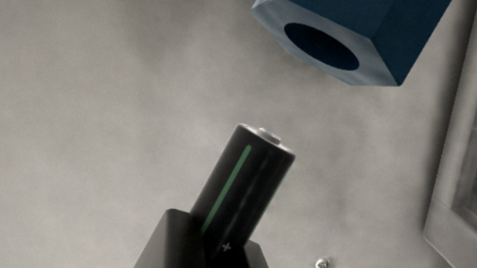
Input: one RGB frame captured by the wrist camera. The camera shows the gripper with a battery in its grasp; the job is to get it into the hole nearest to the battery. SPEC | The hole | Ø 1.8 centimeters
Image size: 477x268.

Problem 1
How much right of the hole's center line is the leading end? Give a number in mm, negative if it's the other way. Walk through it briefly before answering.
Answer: Leading end at (270, 133), hole at (320, 47)
Gap along the axis ≈ 21.3 mm
Pushed straight in, it lands at (322, 46)
Its miss has a component of 0.8 px right
Scale that way ≈ 4.74 px/mm
Offset = 0.8 / 4.74 = 0.2 mm
Answer: 0.2

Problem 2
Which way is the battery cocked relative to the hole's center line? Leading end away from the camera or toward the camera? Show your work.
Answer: If it were straight, the battery would be seen about 86° from end-on
It's seen about 95° from end-on
Its rear end leans 95 - 86 = 9° away from the camera, so its leading end points toward the camera
Answer: toward
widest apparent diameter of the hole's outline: 85 px
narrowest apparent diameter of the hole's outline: 27 px
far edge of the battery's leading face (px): (271, 130)
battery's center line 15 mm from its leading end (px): (236, 193)
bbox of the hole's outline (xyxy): [284, 22, 359, 70]
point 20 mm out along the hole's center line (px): (272, 127)
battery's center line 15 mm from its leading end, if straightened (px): (234, 194)
